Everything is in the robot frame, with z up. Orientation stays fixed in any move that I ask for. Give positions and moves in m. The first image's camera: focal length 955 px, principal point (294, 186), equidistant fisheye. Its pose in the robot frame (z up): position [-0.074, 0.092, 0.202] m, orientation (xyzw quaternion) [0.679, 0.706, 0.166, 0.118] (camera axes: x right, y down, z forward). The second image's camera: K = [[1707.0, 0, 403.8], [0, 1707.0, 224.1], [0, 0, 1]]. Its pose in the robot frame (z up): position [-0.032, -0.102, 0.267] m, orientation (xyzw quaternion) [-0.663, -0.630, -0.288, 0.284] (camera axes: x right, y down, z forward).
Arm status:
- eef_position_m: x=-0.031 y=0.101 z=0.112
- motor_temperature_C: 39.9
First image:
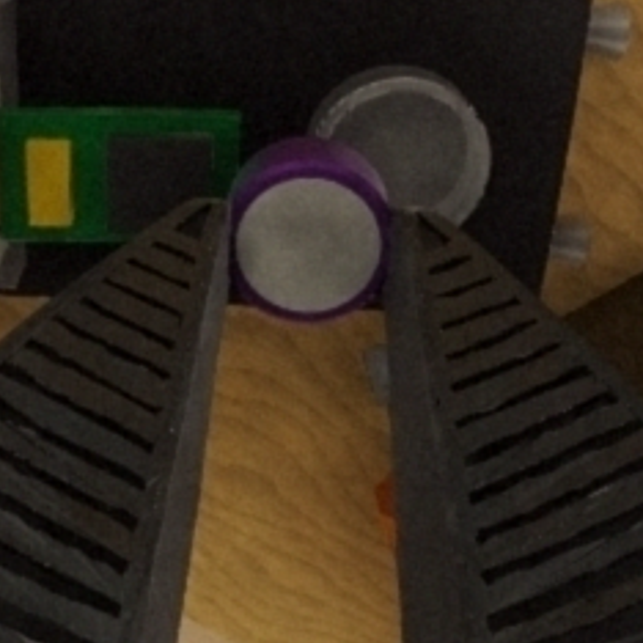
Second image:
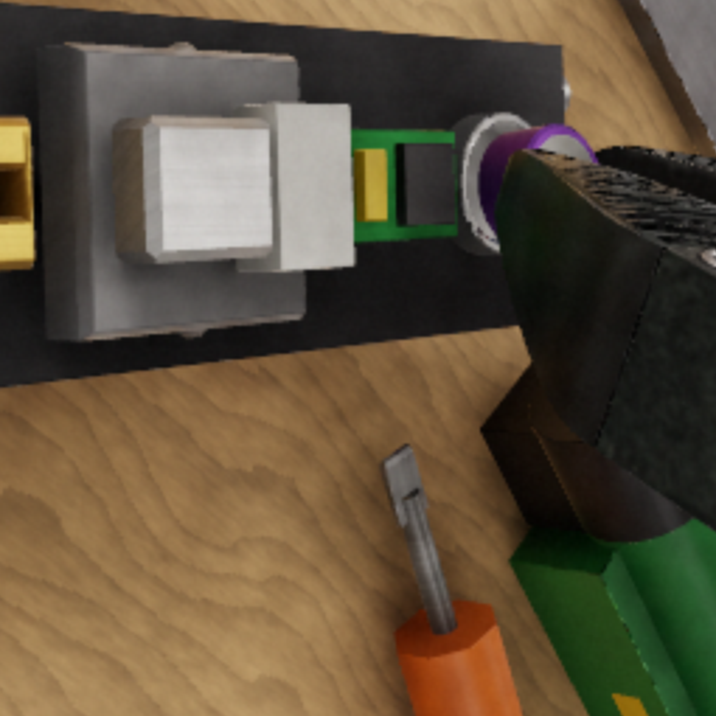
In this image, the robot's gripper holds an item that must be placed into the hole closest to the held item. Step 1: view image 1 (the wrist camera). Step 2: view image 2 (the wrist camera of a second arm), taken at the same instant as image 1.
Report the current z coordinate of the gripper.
0.112 m
